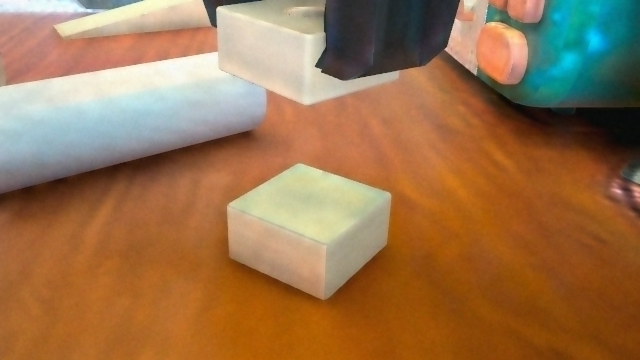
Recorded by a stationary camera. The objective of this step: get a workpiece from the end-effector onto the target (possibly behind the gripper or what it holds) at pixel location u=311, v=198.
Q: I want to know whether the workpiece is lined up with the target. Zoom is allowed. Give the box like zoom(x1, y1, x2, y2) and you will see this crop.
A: zoom(140, 0, 480, 340)
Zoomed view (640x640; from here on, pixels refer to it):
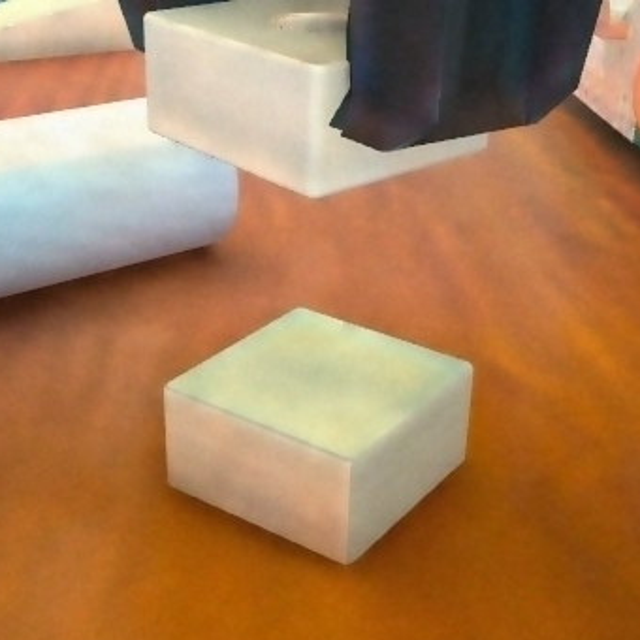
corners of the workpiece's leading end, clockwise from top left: (144, 131), (319, 94), (490, 150), (312, 202)
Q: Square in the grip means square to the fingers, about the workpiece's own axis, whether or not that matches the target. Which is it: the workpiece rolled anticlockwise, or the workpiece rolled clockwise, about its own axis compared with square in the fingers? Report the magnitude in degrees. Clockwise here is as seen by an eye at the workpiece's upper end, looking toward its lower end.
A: 3° anticlockwise
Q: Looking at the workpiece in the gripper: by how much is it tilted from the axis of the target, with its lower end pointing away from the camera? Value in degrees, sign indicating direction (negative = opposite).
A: 0
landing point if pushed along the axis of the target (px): (311, 346)
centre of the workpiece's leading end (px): (316, 141)
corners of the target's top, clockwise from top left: (157, 384), (298, 303), (479, 362), (353, 462)
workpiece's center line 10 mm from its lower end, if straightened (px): (318, 59)
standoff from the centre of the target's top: 29 mm
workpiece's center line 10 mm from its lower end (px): (319, 60)
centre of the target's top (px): (322, 372)
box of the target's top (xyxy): [157, 303, 479, 462]
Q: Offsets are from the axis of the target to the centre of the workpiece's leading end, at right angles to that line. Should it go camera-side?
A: Yes.
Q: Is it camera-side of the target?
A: No.
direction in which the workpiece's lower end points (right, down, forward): [-0.04, 0.89, 0.46]
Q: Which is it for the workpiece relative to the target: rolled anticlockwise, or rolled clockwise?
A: clockwise
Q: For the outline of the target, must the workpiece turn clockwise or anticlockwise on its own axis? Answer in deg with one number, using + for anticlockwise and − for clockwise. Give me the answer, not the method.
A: 12
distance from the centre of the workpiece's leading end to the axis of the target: 7 mm
